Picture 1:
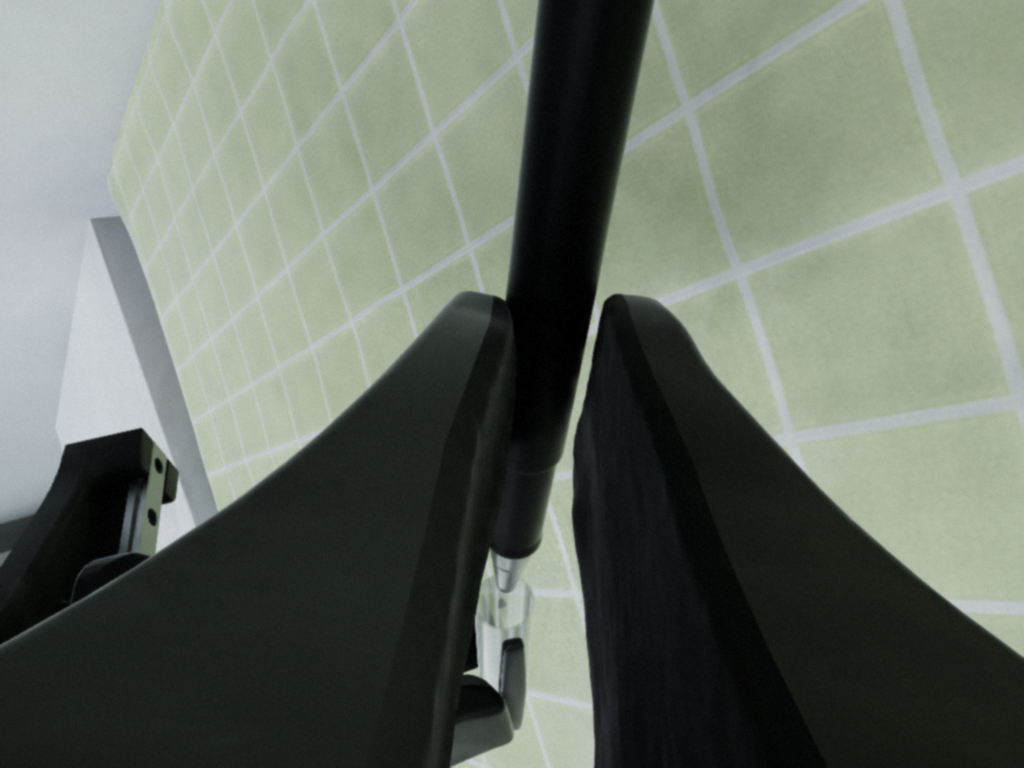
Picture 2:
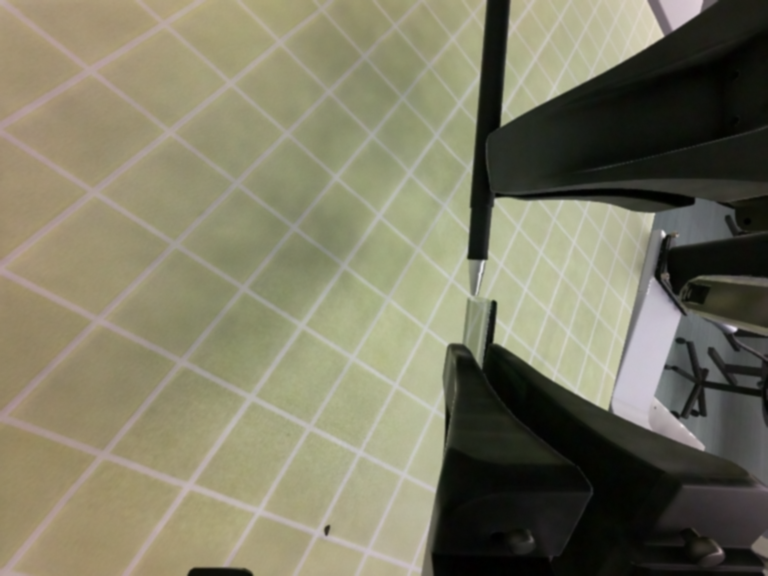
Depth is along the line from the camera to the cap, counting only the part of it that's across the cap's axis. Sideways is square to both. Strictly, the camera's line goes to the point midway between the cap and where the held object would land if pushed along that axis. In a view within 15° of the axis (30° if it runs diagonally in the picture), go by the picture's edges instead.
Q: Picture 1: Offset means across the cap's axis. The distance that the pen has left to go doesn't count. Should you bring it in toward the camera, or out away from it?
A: In toward the camera
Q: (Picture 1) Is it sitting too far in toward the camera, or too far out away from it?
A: Too far out away from it
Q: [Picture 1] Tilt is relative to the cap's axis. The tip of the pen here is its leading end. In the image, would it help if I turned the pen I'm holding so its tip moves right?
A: Yes
